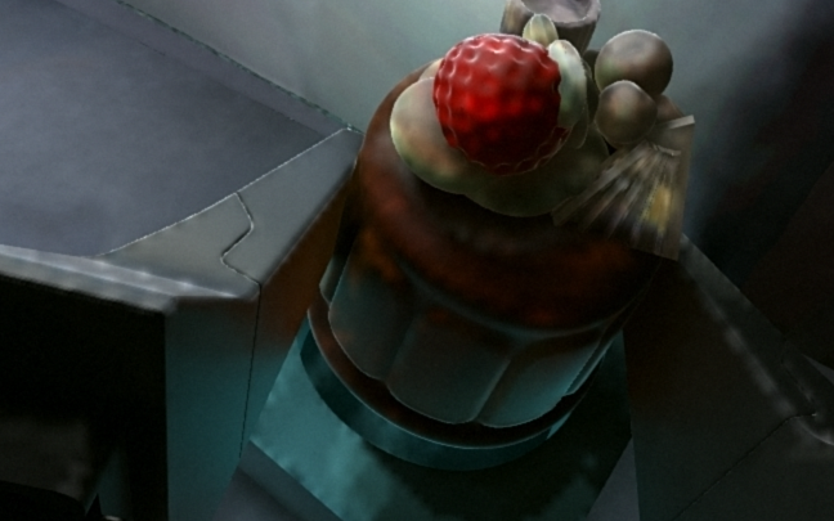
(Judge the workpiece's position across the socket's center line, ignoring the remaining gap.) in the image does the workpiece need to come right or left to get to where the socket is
left
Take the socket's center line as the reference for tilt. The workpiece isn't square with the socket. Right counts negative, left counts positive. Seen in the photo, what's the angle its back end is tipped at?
-4°
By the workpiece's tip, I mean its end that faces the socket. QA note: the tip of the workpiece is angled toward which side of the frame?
Left
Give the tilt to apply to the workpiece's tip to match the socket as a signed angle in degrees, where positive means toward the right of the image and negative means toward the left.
+4°
